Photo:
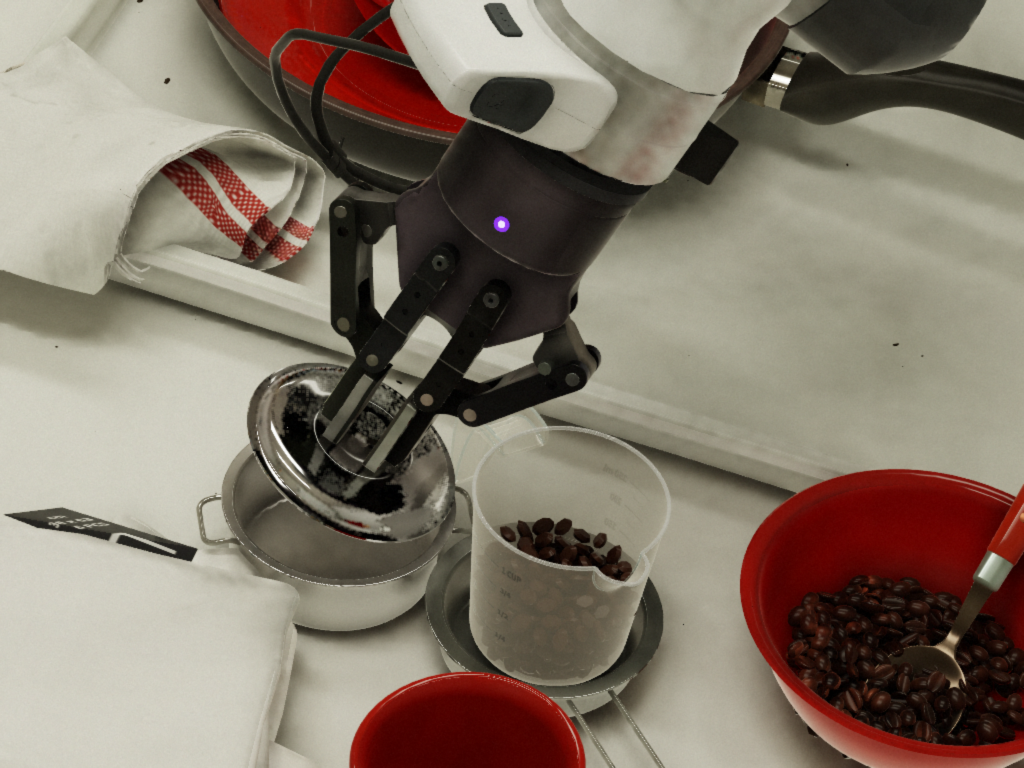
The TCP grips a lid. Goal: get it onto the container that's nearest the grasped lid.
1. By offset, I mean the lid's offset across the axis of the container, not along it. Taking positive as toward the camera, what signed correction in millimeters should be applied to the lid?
+8.7 mm

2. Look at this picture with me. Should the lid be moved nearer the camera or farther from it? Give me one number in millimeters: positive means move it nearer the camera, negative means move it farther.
+8.7 mm

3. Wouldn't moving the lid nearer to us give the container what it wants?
Yes

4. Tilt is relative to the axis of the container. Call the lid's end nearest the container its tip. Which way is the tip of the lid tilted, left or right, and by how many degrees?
Left, 20 degrees

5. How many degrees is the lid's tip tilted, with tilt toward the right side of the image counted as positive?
-20°

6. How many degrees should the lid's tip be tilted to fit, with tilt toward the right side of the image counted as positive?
20°

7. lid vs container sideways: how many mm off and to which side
2.7 mm, right

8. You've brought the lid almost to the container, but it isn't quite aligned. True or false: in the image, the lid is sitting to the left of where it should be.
False
